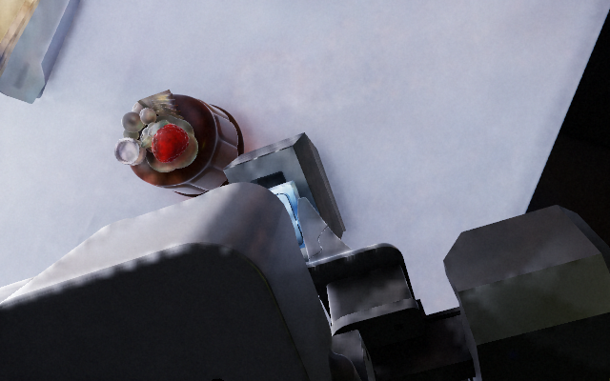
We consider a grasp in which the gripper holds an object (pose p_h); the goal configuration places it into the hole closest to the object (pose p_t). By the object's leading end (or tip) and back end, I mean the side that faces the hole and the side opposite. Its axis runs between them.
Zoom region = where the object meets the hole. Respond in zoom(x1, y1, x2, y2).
zoom(230, 120, 360, 250)
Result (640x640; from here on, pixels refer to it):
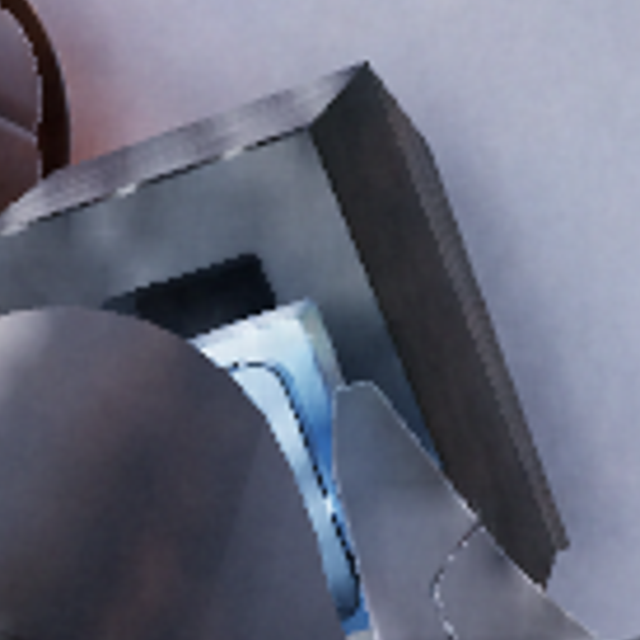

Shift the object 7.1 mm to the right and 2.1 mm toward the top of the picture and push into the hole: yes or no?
No. That move goes the wrong way. Swing the object's back end 5.0° to the left and 10.8° toward the bottom of the picture, pivoting on its leading end. Shift the object 7.1 mm to the left and 2.1 mm toward the top of the picture. Then guide it straight in.
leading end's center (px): (293, 467)
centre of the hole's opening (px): (238, 424)
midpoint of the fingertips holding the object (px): (265, 459)
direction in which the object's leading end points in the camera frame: [0.11, -0.18, 0.98]
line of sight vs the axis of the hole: 28.0°
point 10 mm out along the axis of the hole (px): (211, 463)
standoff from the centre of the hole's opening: 4.9 mm
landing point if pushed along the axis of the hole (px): (304, 448)
